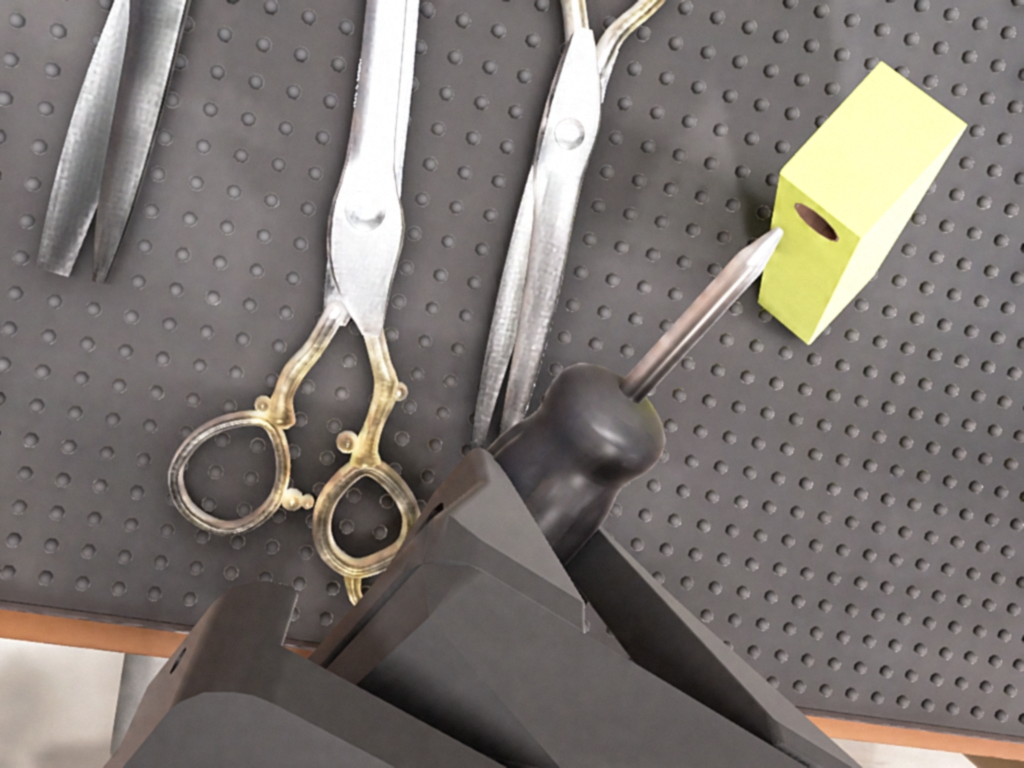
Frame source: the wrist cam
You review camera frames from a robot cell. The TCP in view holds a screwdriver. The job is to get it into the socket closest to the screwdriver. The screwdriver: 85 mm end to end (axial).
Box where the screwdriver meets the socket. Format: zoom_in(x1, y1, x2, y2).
zoom_in(600, 100, 870, 370)
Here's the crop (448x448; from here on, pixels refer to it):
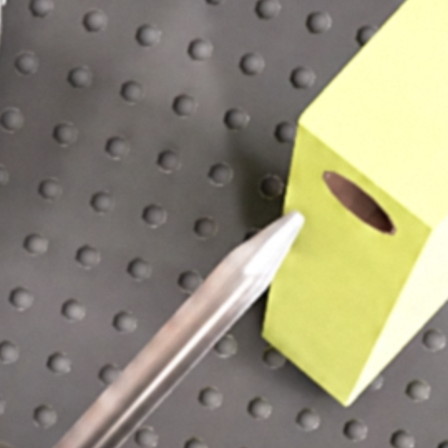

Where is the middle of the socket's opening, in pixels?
(359, 203)

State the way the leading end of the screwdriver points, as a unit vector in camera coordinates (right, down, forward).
[0.60, -0.70, -0.38]

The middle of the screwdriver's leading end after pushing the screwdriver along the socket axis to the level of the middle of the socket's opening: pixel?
(339, 171)

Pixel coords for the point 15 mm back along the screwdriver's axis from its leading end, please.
(193, 329)

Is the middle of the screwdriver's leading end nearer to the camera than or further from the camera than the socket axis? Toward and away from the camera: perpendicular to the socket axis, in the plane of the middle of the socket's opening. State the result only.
Nearer

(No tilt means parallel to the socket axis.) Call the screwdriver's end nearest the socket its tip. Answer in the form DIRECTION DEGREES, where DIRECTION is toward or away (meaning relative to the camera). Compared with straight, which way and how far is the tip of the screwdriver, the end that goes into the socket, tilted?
toward 20

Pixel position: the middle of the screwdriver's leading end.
(299, 213)

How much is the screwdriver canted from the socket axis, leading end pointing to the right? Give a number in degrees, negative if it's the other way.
0
